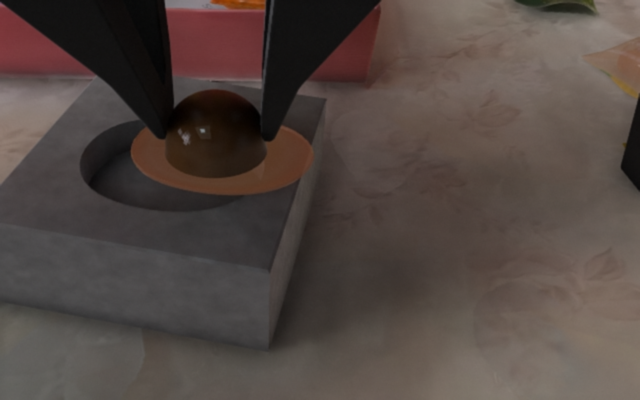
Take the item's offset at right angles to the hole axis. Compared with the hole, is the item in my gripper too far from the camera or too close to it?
It's too close to the camera.
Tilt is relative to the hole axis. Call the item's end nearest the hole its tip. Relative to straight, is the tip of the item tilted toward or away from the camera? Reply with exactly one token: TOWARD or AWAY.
TOWARD
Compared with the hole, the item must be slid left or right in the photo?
Left
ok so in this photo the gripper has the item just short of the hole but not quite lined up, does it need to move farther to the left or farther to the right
farther to the left
